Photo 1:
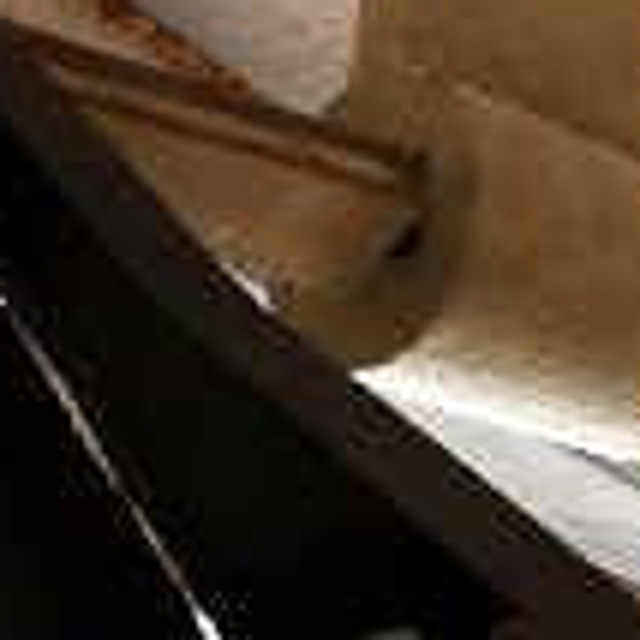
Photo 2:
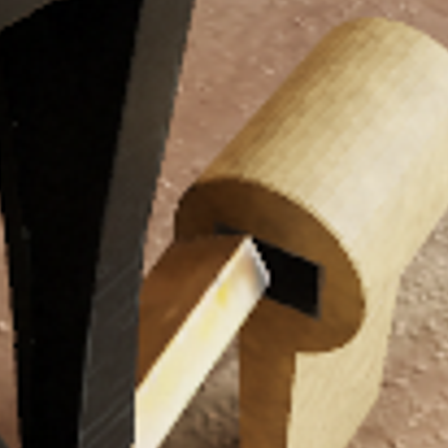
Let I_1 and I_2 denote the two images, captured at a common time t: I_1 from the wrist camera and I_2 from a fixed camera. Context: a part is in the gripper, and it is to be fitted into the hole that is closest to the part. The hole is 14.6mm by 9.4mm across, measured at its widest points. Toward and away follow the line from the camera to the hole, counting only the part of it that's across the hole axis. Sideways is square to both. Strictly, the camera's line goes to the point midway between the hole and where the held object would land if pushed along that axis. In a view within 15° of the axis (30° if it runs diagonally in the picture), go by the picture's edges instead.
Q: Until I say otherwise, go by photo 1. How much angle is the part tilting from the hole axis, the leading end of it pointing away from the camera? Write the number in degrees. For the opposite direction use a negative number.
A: -4

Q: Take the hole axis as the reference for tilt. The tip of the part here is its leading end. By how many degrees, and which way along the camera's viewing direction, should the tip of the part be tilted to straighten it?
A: 4° away from the camera
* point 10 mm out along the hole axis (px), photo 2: (229, 319)

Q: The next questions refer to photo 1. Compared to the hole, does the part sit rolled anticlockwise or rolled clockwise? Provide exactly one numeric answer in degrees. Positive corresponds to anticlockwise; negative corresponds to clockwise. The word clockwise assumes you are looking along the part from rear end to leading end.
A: 29

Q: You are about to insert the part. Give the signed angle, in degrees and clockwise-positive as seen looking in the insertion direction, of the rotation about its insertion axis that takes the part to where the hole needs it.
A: +29°
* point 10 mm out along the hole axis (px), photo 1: (283, 185)
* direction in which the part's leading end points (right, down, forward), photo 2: [0.31, -0.72, 0.62]

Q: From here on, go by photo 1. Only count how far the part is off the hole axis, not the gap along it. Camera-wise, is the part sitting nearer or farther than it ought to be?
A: nearer

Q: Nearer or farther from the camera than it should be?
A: nearer
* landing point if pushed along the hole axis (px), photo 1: (402, 230)
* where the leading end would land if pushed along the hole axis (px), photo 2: (234, 244)
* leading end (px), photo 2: (223, 256)
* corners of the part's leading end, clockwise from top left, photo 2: (171, 237), (251, 229), (275, 276), (197, 282)
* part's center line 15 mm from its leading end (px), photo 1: (241, 182)

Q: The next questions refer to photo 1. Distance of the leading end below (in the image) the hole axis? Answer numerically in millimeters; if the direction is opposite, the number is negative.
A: 0.2
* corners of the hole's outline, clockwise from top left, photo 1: (316, 180), (425, 149), (419, 253), (307, 278)
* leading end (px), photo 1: (380, 222)
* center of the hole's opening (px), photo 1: (365, 215)
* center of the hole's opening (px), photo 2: (267, 271)
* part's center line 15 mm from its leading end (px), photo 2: (170, 332)
